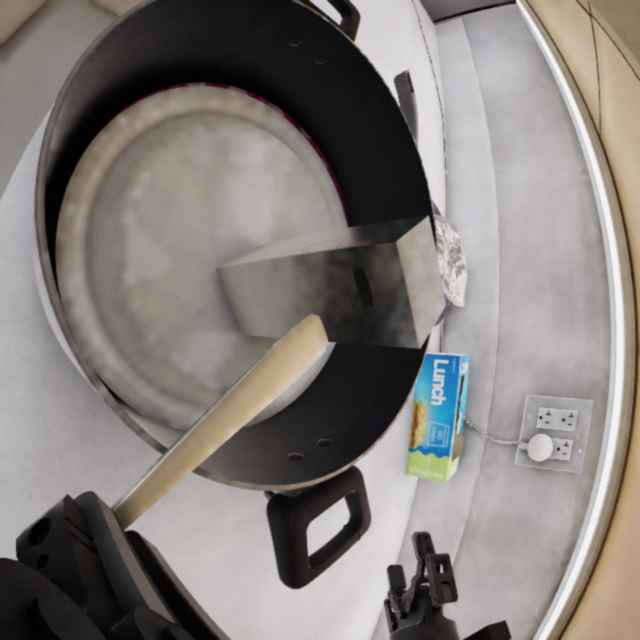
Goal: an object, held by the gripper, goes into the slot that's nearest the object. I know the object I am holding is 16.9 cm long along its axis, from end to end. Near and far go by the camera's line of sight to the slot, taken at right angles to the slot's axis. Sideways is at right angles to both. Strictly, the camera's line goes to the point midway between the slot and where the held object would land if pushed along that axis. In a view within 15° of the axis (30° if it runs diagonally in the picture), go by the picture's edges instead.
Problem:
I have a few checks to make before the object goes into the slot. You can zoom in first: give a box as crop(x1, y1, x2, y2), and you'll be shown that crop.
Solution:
crop(130, 220, 390, 480)
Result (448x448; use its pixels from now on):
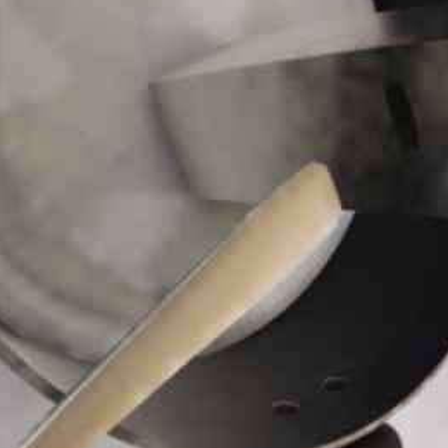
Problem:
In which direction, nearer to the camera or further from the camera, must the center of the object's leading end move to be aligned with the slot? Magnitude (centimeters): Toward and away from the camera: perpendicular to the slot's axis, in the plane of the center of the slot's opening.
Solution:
nearer, 0.6 cm
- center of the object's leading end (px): [331, 188]
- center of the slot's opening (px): [402, 118]
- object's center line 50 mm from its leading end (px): [140, 369]
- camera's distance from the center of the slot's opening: 12.0 cm
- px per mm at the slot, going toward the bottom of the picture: 4.7
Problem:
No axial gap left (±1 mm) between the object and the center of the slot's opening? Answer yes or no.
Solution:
no
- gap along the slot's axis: 2.3 cm
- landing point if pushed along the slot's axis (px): [389, 134]
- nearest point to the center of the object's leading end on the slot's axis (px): [344, 172]
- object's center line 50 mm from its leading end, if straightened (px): [137, 365]
